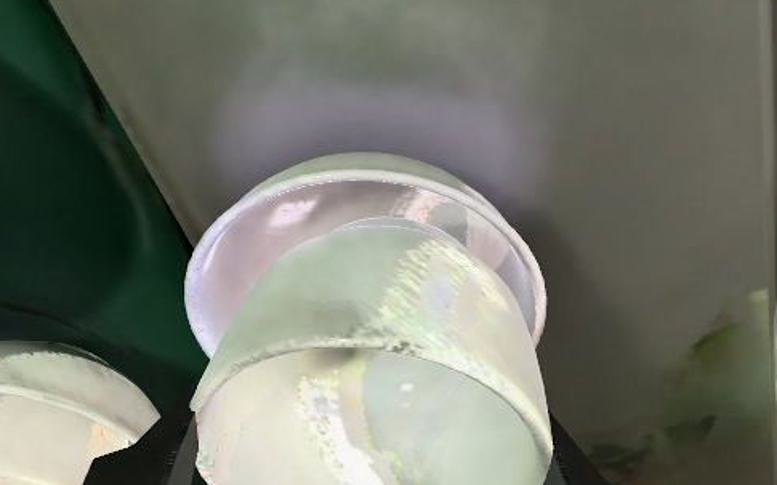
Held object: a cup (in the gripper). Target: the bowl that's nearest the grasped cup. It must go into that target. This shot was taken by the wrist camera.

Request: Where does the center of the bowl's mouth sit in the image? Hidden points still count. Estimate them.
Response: (365,317)
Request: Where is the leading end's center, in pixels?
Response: (394,285)
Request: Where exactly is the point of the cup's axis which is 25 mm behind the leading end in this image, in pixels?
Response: (382,366)
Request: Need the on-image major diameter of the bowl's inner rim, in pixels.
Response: 342
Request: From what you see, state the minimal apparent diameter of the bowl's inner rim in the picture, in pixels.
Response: 240
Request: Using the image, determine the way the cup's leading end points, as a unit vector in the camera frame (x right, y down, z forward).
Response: [0.09, -0.68, 0.73]
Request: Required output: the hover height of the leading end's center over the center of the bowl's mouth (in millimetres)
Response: 4.0
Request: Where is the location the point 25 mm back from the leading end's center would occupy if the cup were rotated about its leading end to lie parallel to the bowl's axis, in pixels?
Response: (390,366)
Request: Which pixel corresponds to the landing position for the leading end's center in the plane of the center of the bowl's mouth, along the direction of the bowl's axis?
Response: (394,273)
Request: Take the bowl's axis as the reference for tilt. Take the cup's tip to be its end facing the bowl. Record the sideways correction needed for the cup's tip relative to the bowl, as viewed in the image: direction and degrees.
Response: Left, 4°
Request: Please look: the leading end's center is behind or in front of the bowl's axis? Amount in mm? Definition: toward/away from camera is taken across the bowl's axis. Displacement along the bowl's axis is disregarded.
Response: 15.3 mm in front
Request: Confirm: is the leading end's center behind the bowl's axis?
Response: No
